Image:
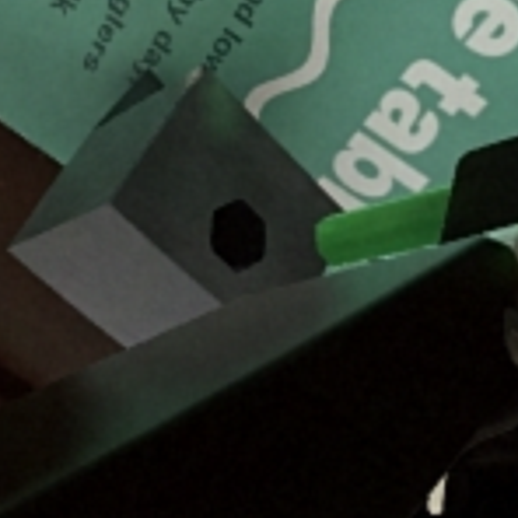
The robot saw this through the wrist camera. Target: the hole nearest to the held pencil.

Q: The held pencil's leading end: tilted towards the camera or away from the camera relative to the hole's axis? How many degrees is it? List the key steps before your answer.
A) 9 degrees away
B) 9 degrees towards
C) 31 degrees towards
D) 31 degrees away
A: If it were straight, the held pencil would be seen about 44° from end-on
It's seen about 53° from end-on
Its rear end leans 53 - 44 = 9° away from the camera, so its leading end points towards the camera
Final answer: B
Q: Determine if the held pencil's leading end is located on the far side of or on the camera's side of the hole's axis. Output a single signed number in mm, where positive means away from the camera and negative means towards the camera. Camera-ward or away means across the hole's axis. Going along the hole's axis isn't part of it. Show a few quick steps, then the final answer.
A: Leading end at (330, 242), hole at (238, 235)
Gap along the axis ≈ 11.4 mm
Pushed straight in, it lands at (288, 252)
Its miss has a component of 43.3 px away from the camera
Scale that way ≈ 4.44 px/mm
Offset = 43.3 / 4.44 = 9.8 mm
Final answer: 9.8
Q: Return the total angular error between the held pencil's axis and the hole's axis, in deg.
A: 9
